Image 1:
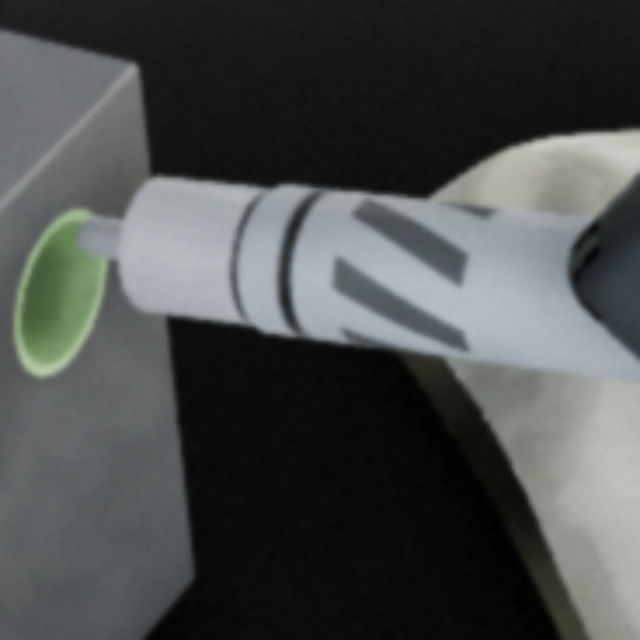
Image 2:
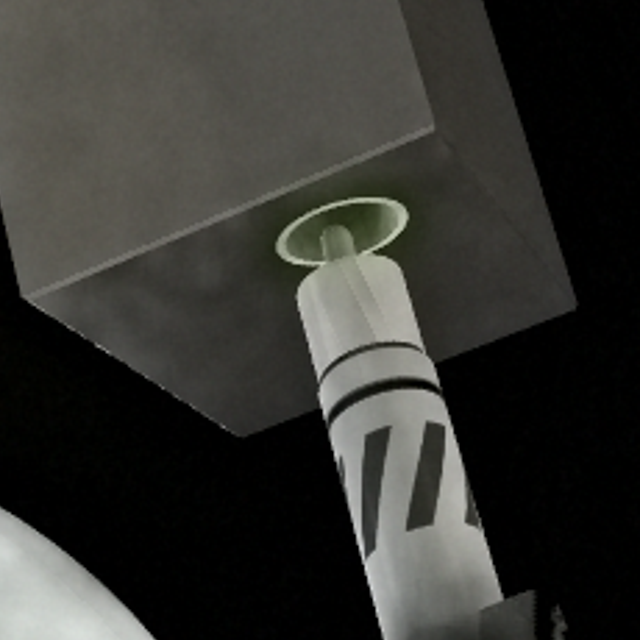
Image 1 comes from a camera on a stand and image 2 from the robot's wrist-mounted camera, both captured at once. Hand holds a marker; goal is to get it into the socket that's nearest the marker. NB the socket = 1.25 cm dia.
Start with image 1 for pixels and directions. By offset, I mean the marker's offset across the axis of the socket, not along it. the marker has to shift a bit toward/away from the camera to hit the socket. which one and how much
away, 3.6 mm
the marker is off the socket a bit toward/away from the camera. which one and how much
toward, 3.6 mm
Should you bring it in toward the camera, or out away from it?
Out away from it
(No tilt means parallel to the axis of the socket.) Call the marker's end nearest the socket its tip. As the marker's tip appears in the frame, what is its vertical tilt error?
Tip tilted down
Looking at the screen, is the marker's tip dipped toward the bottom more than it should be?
Yes
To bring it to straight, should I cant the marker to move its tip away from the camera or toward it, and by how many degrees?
Tip toward the camera, 4°
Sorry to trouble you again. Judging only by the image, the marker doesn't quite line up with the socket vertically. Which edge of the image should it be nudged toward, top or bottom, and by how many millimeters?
Bottom, 5.0 mm
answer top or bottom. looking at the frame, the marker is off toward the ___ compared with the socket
top
